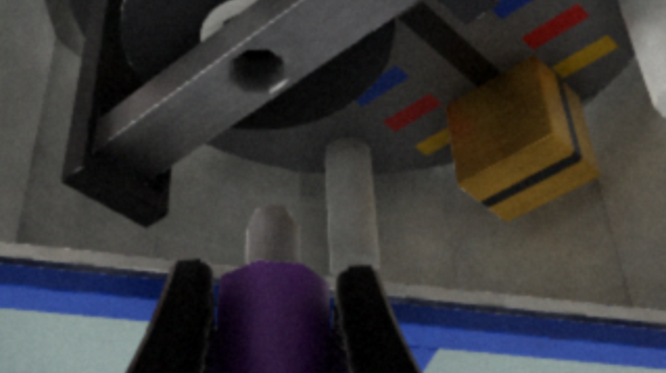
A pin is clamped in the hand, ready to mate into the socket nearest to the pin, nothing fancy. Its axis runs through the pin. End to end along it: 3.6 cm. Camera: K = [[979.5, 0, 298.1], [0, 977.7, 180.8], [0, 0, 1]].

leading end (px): (272, 214)
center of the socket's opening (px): (258, 72)
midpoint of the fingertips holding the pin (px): (272, 318)
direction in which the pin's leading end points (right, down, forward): [-0.01, -0.79, 0.61]

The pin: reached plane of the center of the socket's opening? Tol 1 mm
no
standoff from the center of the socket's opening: 34 mm
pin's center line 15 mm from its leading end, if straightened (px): (273, 294)
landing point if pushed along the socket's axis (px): (272, 62)
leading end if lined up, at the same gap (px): (257, 222)

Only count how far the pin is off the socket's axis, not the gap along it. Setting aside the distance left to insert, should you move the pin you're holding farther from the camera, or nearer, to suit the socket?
Farther

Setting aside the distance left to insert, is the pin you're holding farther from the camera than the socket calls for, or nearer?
Nearer

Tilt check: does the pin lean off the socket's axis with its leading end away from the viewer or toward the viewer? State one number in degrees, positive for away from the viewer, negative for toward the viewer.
-1
